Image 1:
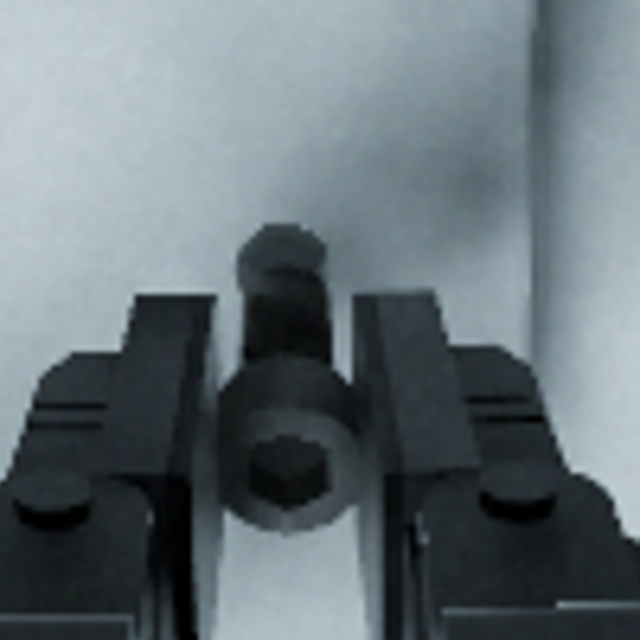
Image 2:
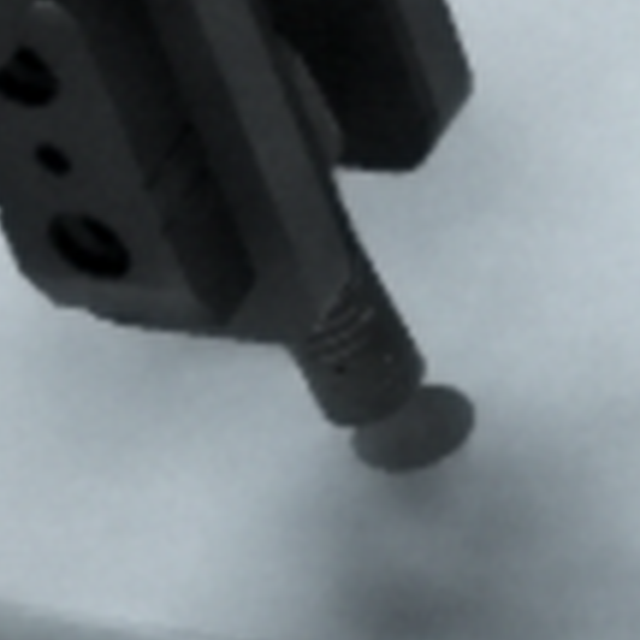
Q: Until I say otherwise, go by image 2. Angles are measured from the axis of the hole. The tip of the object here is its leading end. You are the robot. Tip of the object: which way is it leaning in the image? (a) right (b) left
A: a
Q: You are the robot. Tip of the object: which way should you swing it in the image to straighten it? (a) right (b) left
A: b
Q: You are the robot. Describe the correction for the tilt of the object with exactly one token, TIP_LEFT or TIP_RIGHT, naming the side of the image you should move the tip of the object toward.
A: TIP_LEFT
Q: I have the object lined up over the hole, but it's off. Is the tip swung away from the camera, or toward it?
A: Toward the camera.
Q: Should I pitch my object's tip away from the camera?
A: Yes.
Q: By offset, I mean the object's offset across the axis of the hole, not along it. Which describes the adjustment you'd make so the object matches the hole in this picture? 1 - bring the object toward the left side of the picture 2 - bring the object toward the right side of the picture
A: 2
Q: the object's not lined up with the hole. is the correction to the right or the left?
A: to the right
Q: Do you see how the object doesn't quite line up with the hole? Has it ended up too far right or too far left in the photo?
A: It's ended up too far left.
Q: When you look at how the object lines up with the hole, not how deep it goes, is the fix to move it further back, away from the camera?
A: No
